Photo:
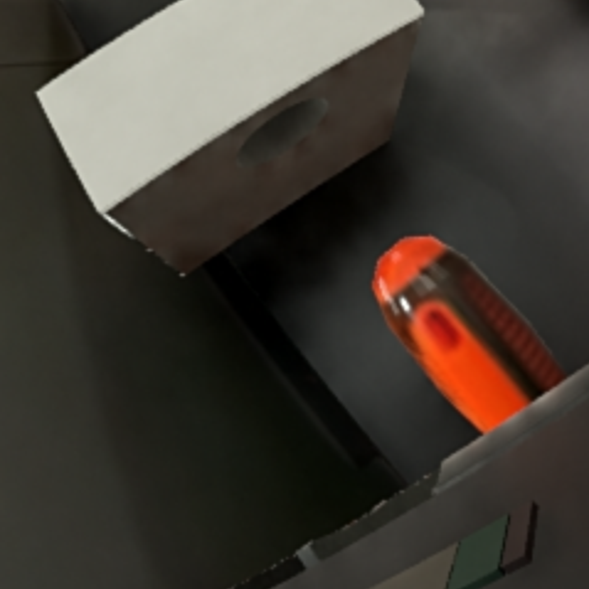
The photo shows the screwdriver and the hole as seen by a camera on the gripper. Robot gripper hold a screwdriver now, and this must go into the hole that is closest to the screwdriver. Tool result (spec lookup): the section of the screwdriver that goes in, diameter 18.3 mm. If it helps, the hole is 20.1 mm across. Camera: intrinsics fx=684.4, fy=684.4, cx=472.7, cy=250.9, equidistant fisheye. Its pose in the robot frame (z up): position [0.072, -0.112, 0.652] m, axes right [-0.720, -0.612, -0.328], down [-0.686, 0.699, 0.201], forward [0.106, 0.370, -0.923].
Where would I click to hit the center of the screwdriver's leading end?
(390, 249)
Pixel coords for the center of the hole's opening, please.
(282, 133)
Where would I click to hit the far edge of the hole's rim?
(292, 146)
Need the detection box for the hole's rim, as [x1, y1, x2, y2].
[235, 97, 328, 167]
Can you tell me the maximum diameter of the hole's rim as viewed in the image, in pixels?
110 px
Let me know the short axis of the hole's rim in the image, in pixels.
36 px
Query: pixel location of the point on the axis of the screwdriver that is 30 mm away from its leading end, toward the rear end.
(504, 379)
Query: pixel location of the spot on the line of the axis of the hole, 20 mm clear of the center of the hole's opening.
(343, 221)
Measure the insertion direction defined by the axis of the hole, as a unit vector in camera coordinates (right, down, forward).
[-0.59, -0.81, 0.03]
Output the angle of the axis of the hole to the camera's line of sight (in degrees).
70.9°
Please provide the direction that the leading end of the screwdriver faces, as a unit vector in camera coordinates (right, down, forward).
[-0.65, -0.76, -0.09]
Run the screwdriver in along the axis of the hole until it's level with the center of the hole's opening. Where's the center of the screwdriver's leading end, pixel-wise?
(296, 114)
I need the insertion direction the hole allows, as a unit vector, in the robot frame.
[0.98, -0.19, 0.00]
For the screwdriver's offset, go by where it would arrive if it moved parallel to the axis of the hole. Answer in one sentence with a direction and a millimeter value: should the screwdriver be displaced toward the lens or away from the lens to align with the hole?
It should be displaced 4 mm away from the lens.
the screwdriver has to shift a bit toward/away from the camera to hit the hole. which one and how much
away, 4 mm
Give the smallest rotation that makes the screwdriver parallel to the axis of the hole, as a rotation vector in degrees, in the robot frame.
[2, 8, -2]
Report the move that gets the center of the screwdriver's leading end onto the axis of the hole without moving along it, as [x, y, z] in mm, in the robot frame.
[1.1, 5.5, -1.8]
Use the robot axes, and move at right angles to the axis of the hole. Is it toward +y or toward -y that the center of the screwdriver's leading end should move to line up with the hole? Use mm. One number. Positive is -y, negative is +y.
-5
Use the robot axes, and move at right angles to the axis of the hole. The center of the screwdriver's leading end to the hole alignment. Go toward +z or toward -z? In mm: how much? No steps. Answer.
-z, 2 mm
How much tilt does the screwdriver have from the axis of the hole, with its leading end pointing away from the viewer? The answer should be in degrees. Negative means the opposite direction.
-6.2
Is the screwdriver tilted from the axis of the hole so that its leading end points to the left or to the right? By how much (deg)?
Left, 5.3°
